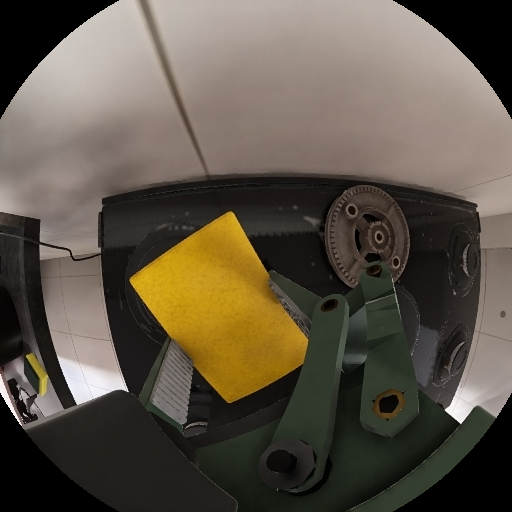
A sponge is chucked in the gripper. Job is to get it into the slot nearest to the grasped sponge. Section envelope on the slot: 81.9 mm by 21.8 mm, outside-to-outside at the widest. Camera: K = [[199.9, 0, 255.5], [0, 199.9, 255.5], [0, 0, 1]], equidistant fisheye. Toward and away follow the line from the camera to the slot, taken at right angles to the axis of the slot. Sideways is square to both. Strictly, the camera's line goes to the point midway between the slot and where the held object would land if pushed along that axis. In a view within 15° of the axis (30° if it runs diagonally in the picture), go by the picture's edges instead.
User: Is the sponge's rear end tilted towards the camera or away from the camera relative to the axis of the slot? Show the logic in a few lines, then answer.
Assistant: If it were straight, the sponge would be seen about 58° from end-on
It's seen about 53° from end-on
Its rear end leans 58 - 53 = 5° towards the camera, so its leading end points away from the camera
=> towards

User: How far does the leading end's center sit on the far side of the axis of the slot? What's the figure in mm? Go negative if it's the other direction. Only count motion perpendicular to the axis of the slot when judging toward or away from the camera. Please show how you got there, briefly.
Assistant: Leading end at [270, 375], slot at [280, 404]
Gap along the axis ≈ 24.8 mm
Pushed straight in, it lands at [286, 393]
Its miss has a component of 4.9 px away from the camera
Scale that way ≈ 0.74 px/mm
Offset = 4.9 / 0.74 = 6.6 mm
=> 6.6
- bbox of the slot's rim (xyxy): [238, 371, 329, 433]
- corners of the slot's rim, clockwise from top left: [238, 416], [319, 371], [329, 384], [238, 433]
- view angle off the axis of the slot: 50°
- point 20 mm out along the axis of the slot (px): [267, 390]
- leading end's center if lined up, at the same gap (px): [263, 386]
